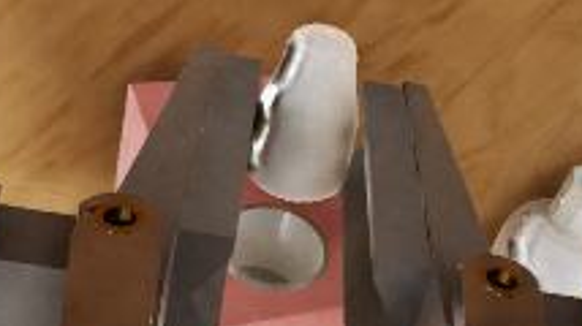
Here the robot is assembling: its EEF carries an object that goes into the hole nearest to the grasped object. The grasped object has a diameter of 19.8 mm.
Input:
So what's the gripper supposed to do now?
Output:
Tilt the object's rear end 6.2 deg toward the viewer, pivoting on its leading end. Shift the object 3.3 mm toward the viewer. Then push it straight in.

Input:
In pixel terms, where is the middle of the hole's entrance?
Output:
(272,245)

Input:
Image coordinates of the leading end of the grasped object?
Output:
(293,174)

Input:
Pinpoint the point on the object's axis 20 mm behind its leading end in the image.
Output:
(316,85)

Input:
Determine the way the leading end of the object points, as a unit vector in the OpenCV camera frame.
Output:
[-0.24, 0.83, 0.50]

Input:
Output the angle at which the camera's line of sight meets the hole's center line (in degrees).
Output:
43.8 deg

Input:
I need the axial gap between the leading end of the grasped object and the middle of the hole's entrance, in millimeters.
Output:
16.5 mm

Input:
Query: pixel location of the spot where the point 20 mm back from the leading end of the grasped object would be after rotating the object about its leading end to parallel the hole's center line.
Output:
(317,92)

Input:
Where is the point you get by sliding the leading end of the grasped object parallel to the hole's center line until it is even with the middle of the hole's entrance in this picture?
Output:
(275,233)
